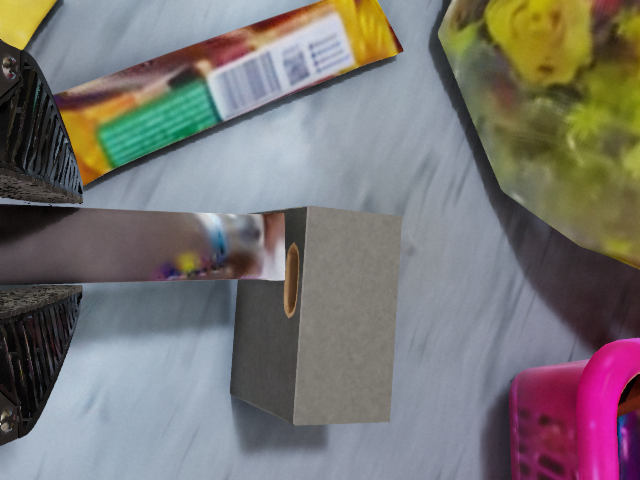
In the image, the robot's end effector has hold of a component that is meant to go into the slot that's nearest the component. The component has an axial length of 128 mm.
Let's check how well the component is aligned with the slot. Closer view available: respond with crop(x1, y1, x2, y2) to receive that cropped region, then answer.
crop(20, 20, 400, 400)
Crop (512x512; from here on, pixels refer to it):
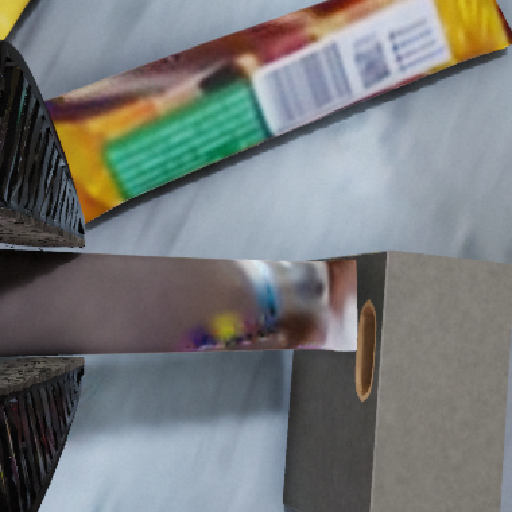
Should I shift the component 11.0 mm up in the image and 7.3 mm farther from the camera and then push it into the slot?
Not yet. That move goes the wrong way. Swing the component's tail end 4° up in the image and 12° farther from the camera, pivoting on its leading end. Shift the component 11.0 mm down in the image and 7.3 mm farther from the camera. Then push it straight in.
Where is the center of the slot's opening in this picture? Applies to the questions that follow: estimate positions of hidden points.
[365, 350]
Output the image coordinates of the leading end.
[356, 305]
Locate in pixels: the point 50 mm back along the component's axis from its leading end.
[168, 303]
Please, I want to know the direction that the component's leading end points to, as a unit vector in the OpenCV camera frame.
[0.77, 0.01, 0.64]
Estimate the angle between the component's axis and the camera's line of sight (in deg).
53°
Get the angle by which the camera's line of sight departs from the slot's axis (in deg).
65°
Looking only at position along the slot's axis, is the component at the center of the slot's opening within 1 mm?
No
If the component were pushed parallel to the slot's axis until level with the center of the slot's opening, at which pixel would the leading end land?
[381, 307]
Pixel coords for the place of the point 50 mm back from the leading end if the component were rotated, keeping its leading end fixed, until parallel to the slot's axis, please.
[152, 287]
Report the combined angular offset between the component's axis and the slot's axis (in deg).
13°
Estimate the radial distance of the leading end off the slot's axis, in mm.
13.2 mm
